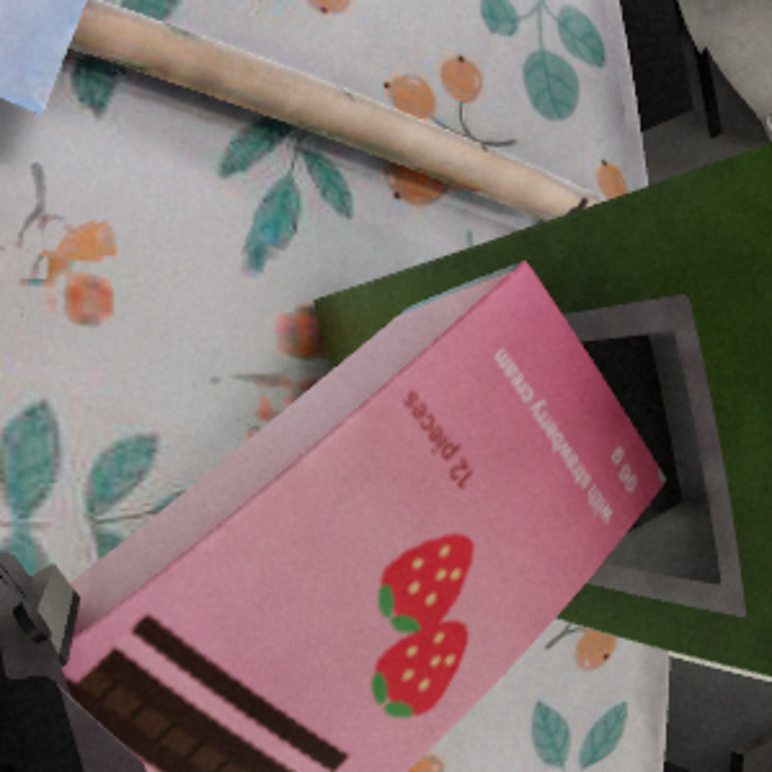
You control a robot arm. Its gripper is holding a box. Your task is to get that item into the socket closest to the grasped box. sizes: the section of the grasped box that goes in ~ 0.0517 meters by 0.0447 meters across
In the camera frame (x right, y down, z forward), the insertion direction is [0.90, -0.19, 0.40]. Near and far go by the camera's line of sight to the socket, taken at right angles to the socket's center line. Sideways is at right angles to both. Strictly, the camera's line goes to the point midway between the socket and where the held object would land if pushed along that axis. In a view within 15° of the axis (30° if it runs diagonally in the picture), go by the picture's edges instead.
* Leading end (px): (532, 386)
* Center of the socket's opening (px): (622, 459)
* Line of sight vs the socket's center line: 50°
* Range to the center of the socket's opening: 17.8 cm
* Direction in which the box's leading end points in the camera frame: [0.73, -0.52, 0.44]
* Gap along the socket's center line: 16 mm
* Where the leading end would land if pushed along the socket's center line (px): (587, 366)
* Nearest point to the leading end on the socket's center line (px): (568, 484)
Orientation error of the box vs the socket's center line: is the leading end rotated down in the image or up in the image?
Up
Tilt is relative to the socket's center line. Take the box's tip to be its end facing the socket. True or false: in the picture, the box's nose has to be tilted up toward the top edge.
False
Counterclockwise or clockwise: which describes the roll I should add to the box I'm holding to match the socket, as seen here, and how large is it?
Clockwise, 4°.
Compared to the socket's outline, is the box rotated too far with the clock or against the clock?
against
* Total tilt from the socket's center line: 22°
